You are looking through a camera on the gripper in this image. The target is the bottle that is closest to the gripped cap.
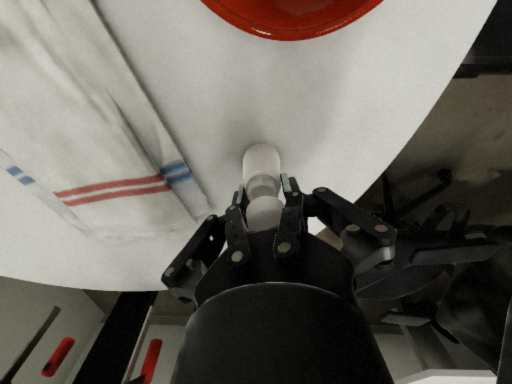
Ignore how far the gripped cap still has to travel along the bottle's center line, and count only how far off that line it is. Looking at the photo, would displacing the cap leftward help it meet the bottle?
Yes

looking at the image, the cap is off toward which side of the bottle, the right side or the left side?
the right side
